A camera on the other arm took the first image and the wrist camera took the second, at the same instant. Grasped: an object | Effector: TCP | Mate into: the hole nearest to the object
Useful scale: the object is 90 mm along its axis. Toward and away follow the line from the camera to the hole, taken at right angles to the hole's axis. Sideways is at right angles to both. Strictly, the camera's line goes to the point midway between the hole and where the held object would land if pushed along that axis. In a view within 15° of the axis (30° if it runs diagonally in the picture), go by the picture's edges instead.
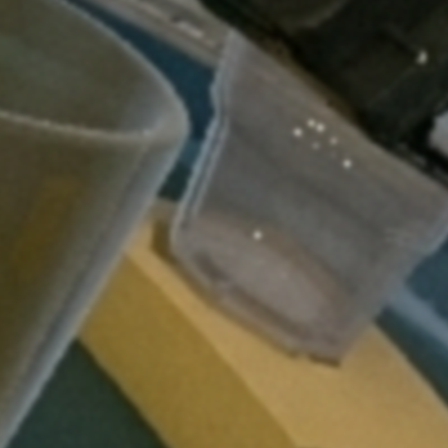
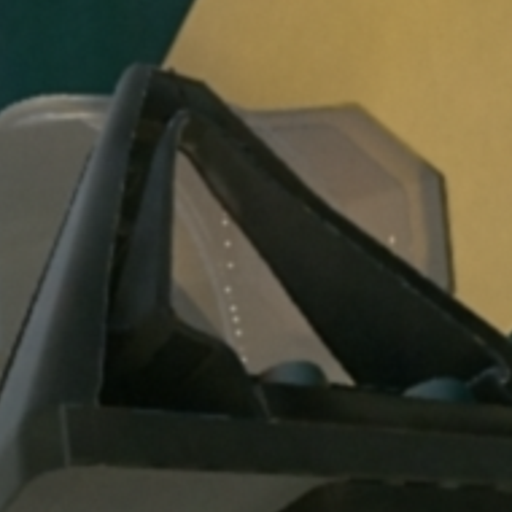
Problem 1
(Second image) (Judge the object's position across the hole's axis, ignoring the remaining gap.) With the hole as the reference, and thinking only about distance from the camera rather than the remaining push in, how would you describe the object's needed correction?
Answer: Further from the camera
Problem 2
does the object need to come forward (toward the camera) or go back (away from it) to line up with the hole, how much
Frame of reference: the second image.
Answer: back, 3.8 mm
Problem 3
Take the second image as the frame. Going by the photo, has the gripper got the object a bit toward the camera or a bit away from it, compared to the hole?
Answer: A bit toward the camera, 3.8 mm.
